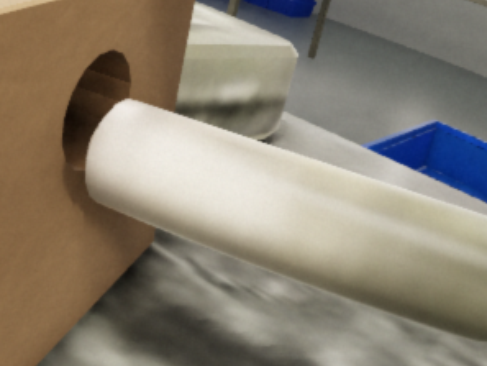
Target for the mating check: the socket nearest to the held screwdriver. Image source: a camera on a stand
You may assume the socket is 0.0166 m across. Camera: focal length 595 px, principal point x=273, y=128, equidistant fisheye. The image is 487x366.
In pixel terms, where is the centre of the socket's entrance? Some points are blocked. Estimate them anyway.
x=98, y=111
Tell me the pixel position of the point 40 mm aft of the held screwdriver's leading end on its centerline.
x=408, y=255
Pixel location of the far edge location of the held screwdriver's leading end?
x=125, y=153
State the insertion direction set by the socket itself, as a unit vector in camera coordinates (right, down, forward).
[-0.93, -0.31, 0.18]
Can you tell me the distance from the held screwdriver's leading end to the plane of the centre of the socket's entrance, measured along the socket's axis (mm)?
3.0 mm
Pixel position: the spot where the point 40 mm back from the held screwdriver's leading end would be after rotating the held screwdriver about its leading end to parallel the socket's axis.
x=406, y=256
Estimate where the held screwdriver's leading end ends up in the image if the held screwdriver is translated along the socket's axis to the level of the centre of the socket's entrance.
x=85, y=138
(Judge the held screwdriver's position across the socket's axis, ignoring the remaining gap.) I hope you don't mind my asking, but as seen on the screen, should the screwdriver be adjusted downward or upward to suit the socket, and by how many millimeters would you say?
Upward, 4.0 mm
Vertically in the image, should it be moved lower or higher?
Higher
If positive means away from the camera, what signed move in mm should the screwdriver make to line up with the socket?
+0.9 mm
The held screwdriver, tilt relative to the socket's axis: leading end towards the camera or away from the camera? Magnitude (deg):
Away, 3.6 degrees
